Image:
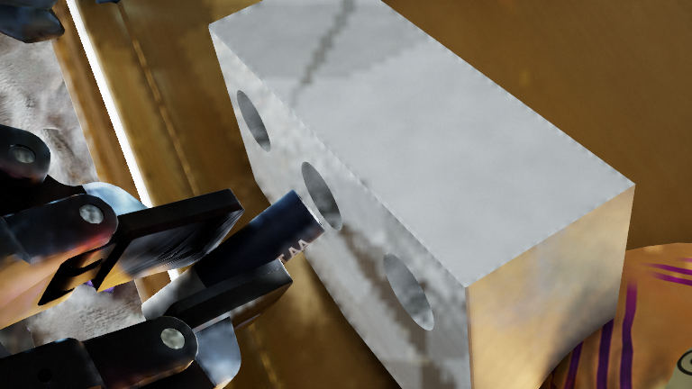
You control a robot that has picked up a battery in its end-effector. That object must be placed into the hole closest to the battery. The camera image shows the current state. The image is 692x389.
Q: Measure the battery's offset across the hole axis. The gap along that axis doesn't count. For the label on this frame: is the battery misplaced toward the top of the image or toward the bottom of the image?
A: Bottom

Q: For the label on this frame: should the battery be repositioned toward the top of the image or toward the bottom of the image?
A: Top

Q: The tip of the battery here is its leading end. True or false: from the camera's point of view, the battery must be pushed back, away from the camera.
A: False

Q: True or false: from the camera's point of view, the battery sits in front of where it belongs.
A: False

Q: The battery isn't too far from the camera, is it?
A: Yes, it is.

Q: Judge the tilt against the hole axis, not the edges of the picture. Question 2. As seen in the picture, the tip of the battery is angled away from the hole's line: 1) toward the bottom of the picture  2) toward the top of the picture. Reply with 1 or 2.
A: 2

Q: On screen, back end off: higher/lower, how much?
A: Lower, 9.2°

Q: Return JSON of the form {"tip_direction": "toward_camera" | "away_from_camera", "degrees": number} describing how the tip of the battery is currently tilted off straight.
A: {"tip_direction": "toward_camera", "degrees": 16.3}

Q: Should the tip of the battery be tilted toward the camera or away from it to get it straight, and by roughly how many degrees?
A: Away from the camera, 16.3°
